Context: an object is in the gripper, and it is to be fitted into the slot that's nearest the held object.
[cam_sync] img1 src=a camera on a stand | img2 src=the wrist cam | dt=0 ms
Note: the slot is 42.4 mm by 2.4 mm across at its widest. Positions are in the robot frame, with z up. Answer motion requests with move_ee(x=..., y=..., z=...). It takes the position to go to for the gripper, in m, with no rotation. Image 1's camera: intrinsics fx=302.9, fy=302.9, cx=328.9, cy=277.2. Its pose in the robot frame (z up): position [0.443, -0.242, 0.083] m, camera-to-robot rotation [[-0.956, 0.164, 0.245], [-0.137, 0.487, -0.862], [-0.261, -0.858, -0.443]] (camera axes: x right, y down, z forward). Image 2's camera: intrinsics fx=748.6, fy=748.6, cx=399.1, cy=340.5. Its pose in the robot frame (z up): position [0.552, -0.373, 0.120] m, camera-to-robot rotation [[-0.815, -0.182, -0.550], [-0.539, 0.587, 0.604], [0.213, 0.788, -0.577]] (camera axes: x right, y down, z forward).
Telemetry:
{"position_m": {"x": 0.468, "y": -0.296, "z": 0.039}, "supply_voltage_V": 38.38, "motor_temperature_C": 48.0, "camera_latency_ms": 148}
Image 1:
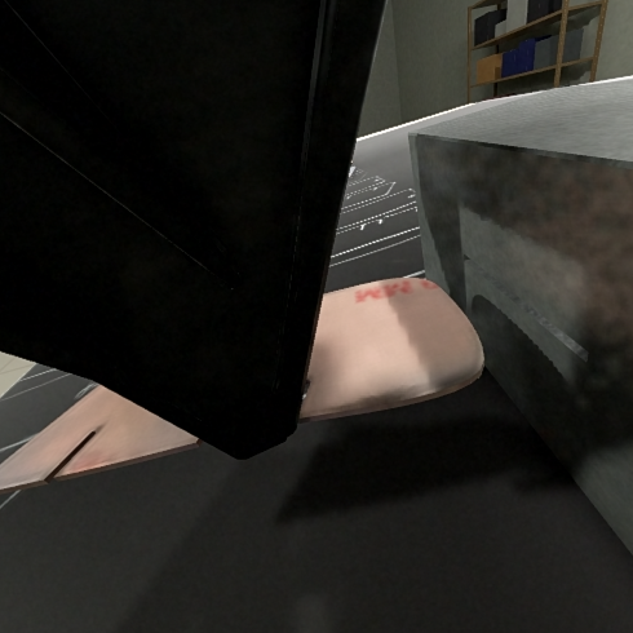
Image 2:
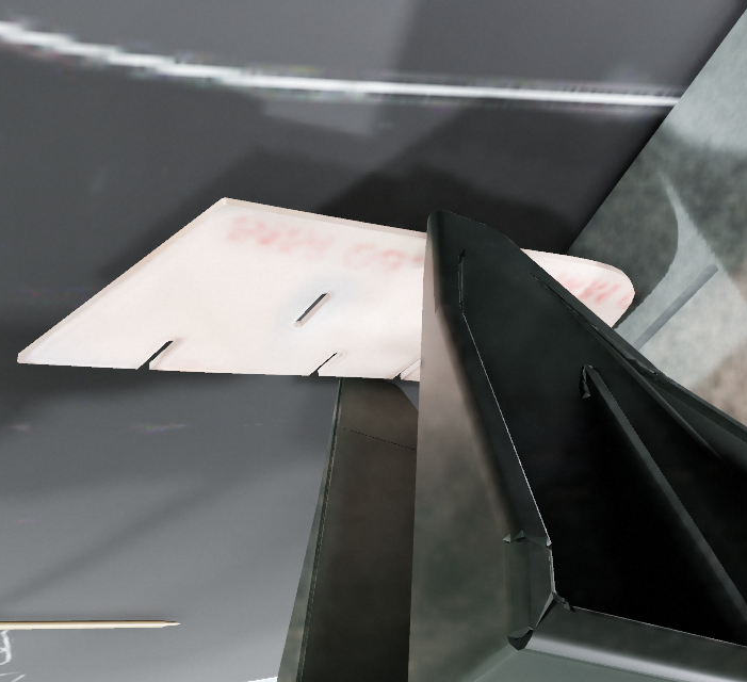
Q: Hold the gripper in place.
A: move_ee(x=0.468, y=-0.296, z=0.039)
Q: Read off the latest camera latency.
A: 148 ms
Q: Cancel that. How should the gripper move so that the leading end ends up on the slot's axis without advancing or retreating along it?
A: move_ee(x=0.468, y=-0.297, z=0.038)
